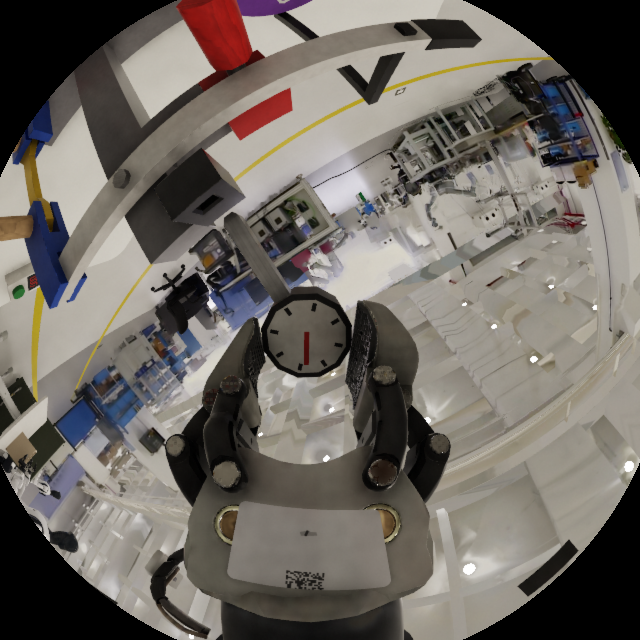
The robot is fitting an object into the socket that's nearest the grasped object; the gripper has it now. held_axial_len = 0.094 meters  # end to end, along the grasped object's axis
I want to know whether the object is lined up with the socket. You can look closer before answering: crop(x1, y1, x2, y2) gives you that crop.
crop(170, 170, 270, 270)
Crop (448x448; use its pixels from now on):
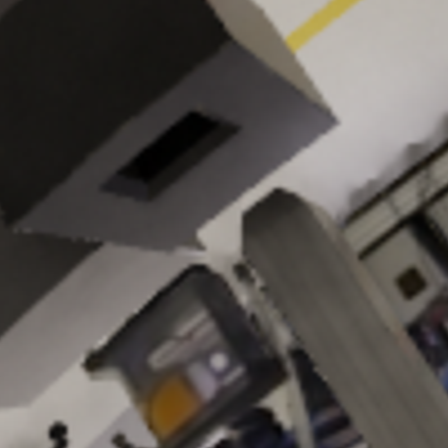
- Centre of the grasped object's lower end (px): [266, 201]
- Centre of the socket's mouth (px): [171, 156]
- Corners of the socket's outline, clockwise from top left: [102, 186], [196, 108], [237, 130], [150, 199]
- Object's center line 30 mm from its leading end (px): [408, 419]
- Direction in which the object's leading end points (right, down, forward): [-0.53, -0.80, -0.28]
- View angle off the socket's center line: 68.4°
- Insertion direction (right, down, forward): [-0.54, -0.80, -0.27]
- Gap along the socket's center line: 8 mm
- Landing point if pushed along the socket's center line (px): [231, 148]
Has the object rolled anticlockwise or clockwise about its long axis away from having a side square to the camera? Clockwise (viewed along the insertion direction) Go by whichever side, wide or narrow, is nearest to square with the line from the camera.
Anticlockwise
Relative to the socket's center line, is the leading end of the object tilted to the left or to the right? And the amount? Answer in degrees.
Right, 0.7°
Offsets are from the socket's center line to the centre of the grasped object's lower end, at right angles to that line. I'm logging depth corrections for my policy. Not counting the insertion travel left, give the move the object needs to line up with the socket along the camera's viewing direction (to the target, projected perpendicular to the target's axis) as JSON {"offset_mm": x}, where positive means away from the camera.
{"offset_mm": -9}
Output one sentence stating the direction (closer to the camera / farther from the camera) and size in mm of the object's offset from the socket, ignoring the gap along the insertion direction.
The object is 9 mm farther from the camera.
